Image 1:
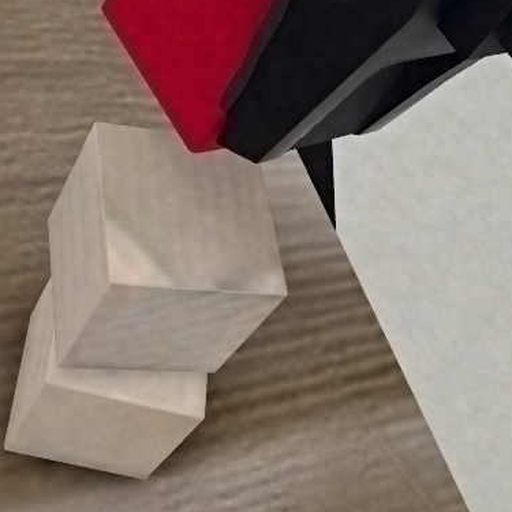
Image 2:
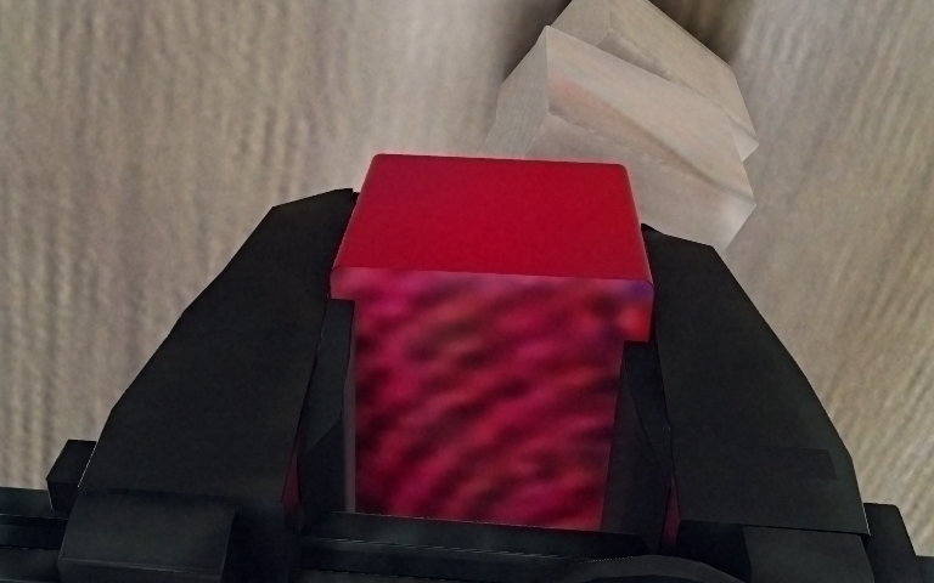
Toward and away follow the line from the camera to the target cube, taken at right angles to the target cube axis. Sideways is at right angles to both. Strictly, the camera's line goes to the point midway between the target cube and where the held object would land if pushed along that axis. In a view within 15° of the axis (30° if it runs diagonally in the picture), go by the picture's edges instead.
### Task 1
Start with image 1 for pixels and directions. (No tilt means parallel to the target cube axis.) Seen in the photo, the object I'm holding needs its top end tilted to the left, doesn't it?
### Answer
Yes
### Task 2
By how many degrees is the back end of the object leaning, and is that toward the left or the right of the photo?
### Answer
3.4°, toward the right.
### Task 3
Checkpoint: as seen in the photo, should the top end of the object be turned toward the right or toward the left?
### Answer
left
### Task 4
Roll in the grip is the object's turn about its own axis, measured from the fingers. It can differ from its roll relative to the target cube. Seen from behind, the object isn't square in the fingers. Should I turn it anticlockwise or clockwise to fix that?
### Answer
clockwise
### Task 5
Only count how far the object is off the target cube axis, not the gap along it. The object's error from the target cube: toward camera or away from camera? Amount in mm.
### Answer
Away from camera, 12 mm.
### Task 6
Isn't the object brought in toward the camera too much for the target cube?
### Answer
No
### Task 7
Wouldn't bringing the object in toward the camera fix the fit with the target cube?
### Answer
Yes
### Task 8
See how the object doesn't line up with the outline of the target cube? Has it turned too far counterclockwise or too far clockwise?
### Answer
counterclockwise
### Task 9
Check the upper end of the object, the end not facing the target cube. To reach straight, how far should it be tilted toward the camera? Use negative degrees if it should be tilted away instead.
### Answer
5.5°
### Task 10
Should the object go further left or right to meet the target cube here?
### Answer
right
